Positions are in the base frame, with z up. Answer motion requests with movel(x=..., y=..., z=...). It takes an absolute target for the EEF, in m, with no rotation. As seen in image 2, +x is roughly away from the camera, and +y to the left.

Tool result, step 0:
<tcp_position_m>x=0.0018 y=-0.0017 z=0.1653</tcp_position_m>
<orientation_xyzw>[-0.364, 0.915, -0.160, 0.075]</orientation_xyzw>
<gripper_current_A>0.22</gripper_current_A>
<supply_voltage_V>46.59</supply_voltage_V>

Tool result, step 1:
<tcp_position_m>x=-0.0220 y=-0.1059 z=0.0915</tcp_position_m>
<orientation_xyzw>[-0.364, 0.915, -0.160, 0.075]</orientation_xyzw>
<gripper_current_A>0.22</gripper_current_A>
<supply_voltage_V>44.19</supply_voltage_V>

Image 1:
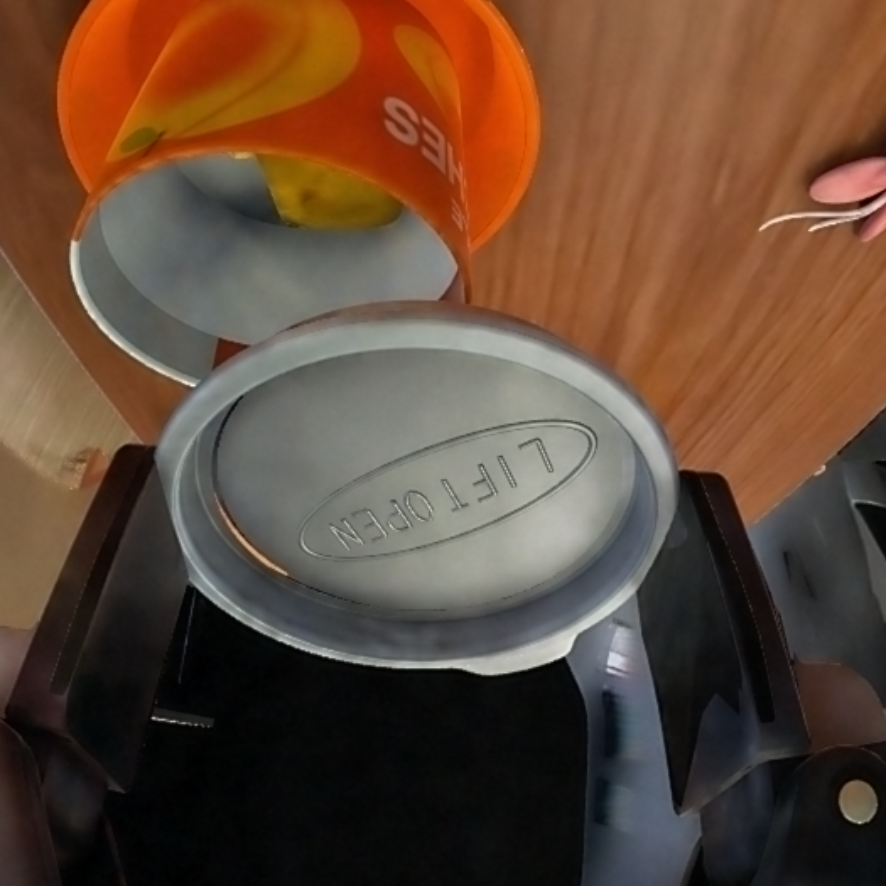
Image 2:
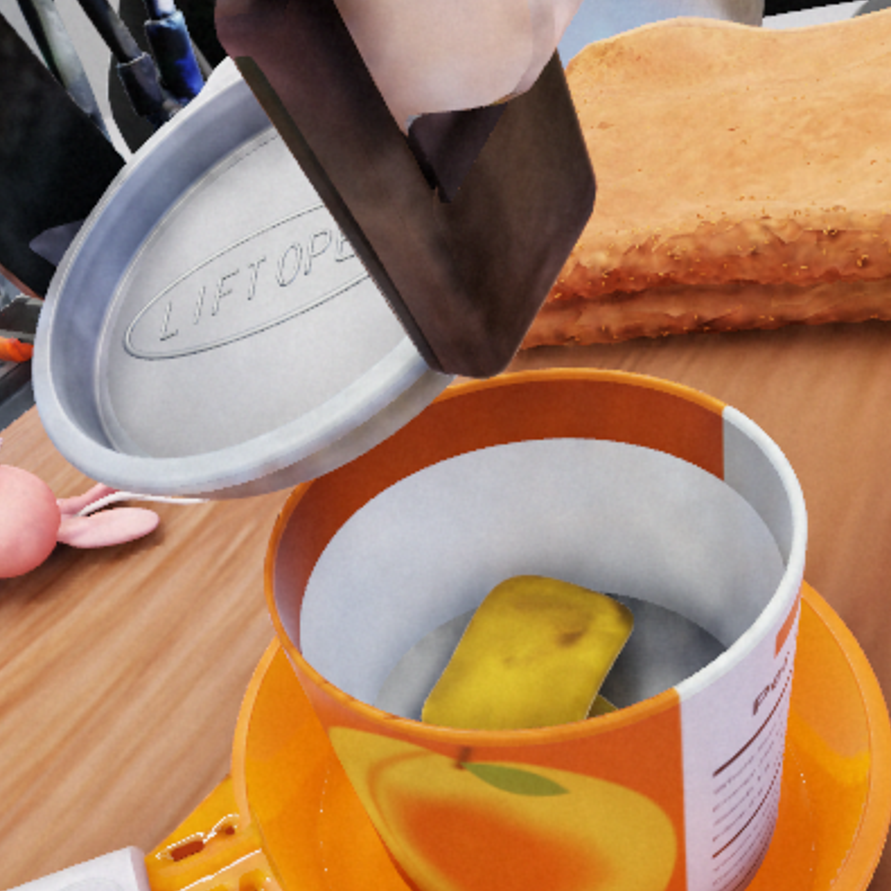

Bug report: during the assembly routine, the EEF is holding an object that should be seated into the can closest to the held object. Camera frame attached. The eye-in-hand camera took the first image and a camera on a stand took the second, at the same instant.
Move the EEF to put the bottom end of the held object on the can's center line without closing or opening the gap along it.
movel(x=-0.0397, y=-0.1225, z=0.0915)

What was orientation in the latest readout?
[-0.364, 0.915, -0.160, 0.075]
